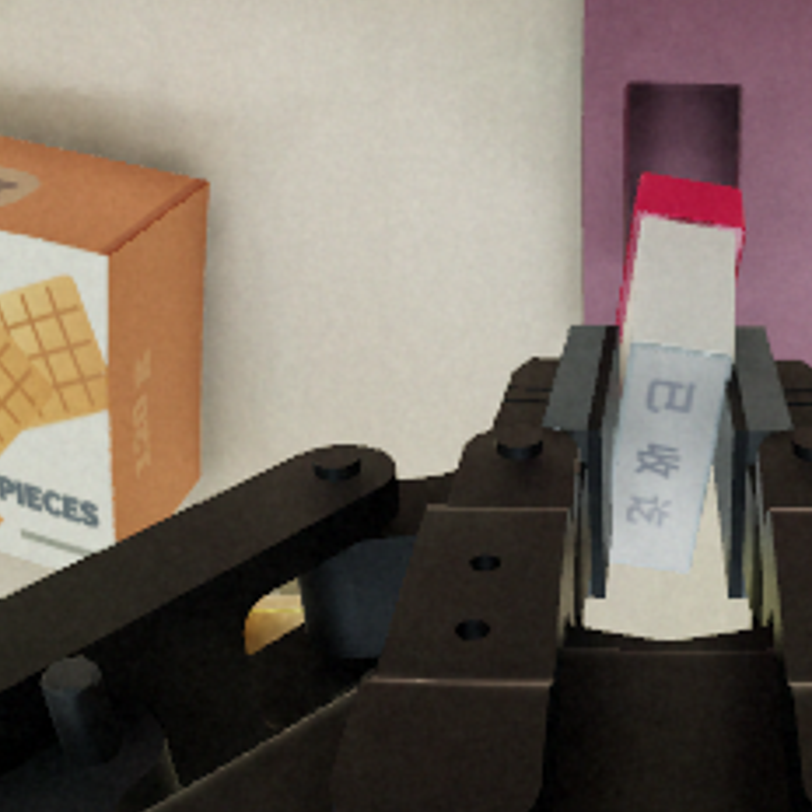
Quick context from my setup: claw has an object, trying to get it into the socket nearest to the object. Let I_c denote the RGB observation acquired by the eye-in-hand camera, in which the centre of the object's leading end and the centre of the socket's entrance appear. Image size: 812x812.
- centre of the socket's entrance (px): [681, 189]
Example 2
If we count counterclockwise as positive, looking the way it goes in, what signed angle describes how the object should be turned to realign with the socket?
8°
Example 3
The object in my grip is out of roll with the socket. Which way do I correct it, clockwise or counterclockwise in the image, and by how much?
Counterclockwise, by 8°.
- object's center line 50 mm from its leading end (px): [665, 410]
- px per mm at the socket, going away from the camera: 4.7
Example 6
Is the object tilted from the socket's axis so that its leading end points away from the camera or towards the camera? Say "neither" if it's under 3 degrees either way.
neither
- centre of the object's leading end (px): [673, 281]
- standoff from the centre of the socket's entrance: 33.3 mm
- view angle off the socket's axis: 17 degrees
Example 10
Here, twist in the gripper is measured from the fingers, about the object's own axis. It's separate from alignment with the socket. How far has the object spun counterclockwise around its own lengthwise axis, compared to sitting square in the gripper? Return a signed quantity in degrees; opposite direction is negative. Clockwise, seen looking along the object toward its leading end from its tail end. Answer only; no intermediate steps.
-9
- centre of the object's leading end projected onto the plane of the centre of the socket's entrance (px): [677, 222]
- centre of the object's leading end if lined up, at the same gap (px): [678, 243]
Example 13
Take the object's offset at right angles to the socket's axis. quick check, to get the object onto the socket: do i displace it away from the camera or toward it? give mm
toward the camera, 7.2 mm
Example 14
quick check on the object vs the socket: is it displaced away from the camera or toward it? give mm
away from the camera, 7.2 mm
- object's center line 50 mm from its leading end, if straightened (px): [666, 413]
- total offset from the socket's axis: 7.2 mm
